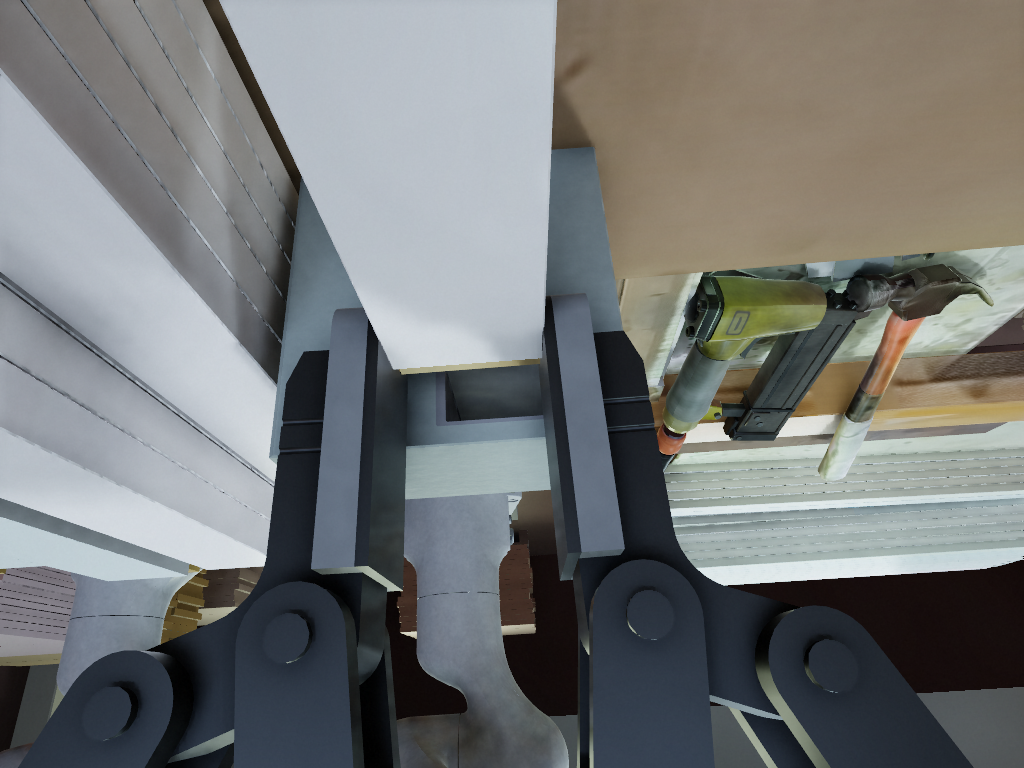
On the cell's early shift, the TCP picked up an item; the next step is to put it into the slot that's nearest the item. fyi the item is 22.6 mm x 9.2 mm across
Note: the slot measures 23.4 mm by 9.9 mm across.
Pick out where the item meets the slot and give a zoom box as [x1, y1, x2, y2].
[230, 60, 710, 540]
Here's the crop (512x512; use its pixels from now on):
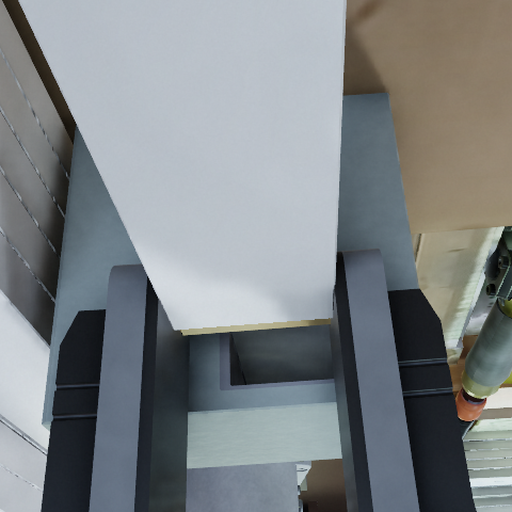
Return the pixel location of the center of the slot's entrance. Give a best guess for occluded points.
(302, 352)
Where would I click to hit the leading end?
(256, 316)
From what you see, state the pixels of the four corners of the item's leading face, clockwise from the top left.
(181, 307), (329, 296), (332, 325), (181, 336)
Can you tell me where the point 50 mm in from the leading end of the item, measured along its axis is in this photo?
(203, 50)
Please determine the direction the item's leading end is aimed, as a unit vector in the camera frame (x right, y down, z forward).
[0.03, 0.40, 0.91]
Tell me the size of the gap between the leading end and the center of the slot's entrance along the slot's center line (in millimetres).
8 mm
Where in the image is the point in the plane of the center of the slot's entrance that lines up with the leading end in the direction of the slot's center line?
(261, 340)
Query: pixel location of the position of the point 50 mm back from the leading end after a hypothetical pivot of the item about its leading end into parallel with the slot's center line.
(198, 38)
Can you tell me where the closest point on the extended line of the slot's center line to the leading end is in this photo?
(299, 328)
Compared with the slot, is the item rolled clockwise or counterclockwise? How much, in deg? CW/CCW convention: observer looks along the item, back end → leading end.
counterclockwise, 1°
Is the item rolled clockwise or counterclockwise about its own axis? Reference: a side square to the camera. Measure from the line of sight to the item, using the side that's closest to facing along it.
clockwise
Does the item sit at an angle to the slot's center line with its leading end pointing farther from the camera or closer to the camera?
farther
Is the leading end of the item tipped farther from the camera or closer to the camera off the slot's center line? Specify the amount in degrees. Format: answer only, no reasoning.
farther, 2°
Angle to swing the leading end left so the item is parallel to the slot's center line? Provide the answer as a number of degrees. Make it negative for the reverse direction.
0
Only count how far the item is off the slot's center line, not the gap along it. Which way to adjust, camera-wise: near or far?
Near.
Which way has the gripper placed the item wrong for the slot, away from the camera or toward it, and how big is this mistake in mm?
Away from the camera, 3 mm.
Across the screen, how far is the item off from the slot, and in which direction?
6 mm to the left
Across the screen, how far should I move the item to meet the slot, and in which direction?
6 mm to the right
